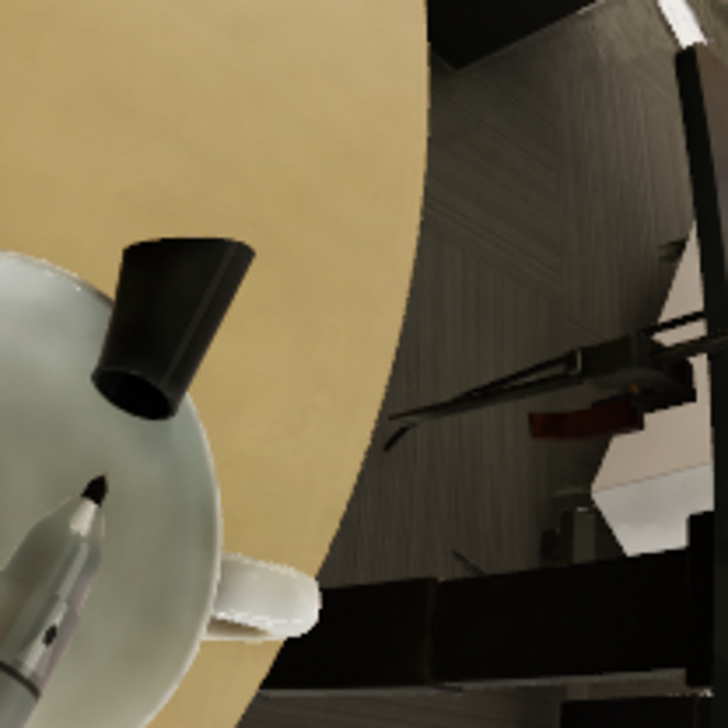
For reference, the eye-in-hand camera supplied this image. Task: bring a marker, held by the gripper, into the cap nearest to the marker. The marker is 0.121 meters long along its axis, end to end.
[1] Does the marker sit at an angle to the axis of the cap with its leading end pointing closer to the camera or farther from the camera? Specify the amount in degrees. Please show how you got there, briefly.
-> If it were straight, the marker would be seen about 66° from end-on
It's seen about 64° from end-on
Its tail end leans 66 - 64 = 2° closer to the camera, so its leading end points farther from the camera
Final answer: 2° farther

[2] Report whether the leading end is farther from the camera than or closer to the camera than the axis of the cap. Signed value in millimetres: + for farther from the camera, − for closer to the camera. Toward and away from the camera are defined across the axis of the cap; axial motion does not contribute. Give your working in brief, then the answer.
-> Leading end at [106, 471], cap at [133, 394]
Gap along the axis ≈ 21.0 mm
Pushed straight in, it lands at [159, 365]
Its miss has a component of 37.5 px closer to the camera
Scale that way ≈ 2.86 px/mm
Offset = 37.5 / 2.86 = 13.1 mm
Final answer: -13.1
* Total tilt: 3°
